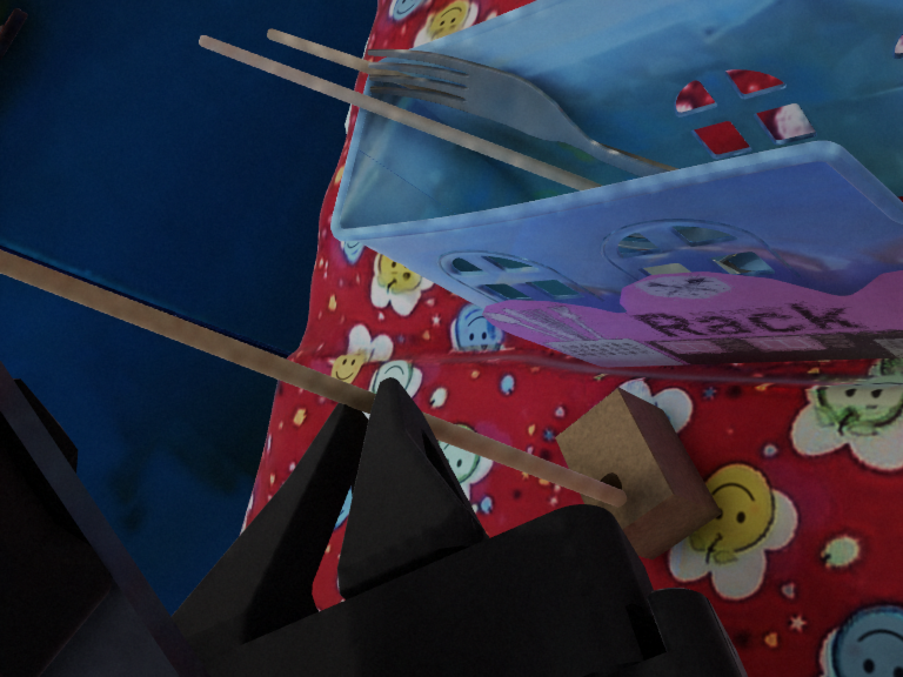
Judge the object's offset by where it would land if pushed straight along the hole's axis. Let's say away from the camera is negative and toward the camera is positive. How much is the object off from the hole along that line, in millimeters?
+6.7 mm

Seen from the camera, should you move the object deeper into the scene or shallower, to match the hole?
Deeper

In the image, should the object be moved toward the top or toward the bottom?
Top

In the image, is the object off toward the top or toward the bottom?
Bottom
